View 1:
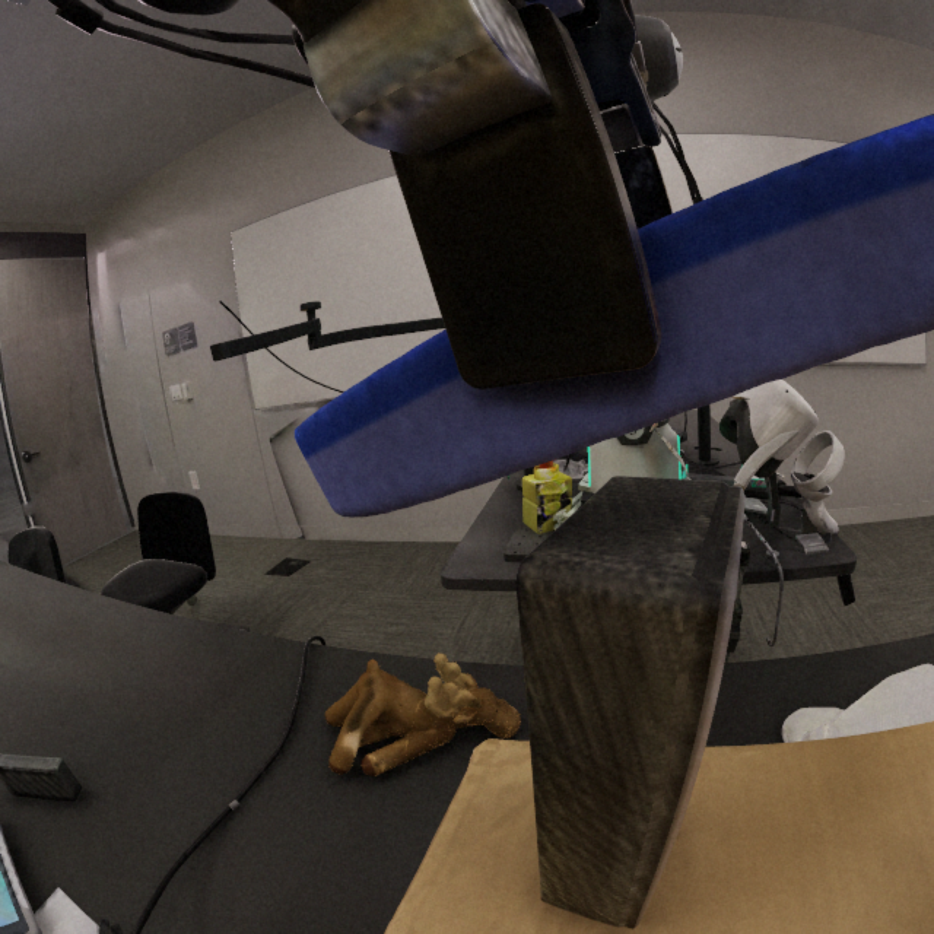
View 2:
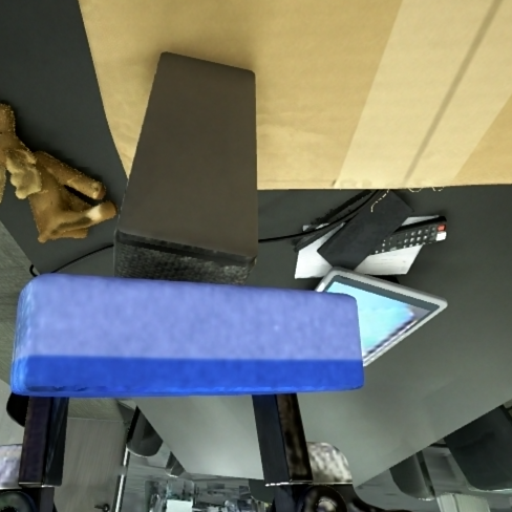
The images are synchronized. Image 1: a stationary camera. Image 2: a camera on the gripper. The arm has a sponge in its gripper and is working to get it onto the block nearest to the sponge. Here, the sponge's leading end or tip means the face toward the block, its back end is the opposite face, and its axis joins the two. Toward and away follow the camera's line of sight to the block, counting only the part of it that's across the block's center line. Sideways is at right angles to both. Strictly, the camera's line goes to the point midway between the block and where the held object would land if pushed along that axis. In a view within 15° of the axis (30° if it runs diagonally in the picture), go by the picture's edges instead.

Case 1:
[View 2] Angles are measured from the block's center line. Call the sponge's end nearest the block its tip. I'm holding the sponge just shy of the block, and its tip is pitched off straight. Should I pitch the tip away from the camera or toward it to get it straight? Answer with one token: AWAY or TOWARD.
AWAY
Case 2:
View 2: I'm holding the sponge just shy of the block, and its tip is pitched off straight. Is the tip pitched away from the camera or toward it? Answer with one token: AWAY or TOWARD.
TOWARD
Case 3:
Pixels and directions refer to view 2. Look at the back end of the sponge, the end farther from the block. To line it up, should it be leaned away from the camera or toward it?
Toward it
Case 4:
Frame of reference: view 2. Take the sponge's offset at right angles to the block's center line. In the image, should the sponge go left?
No
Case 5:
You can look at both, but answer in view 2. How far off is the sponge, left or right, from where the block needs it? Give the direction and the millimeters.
2 mm left
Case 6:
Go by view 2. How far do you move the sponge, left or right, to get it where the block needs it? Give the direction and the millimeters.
2 mm right
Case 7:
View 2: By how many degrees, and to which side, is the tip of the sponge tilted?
7° to the left
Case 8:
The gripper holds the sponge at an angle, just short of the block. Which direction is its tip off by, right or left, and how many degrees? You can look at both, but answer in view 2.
Left, 7 degrees
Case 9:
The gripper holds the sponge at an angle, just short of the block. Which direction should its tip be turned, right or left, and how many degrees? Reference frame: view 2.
Right, 7 degrees
